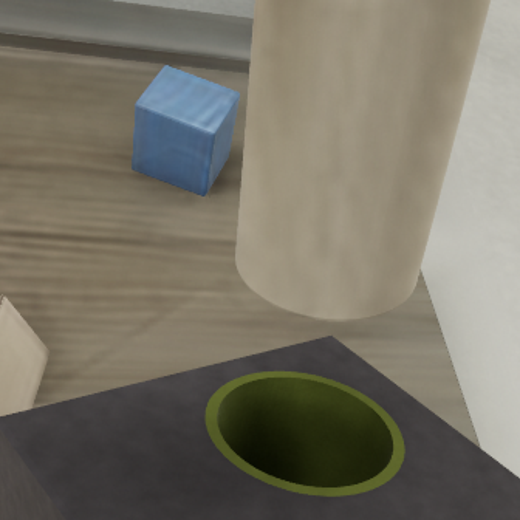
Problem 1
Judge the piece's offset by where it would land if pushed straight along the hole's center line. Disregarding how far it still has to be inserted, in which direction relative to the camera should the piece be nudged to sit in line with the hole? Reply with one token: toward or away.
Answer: away

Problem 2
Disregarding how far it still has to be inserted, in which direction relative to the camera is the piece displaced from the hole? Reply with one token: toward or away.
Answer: toward

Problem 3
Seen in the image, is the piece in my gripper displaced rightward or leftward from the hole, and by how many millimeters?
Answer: Leftward, 4 mm

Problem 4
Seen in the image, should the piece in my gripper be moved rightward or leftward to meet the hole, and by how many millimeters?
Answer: Rightward, 4 mm

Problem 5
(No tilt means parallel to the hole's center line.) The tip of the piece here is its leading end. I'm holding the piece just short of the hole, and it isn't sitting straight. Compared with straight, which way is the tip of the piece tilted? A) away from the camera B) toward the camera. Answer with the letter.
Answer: A

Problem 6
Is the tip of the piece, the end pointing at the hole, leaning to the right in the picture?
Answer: Yes
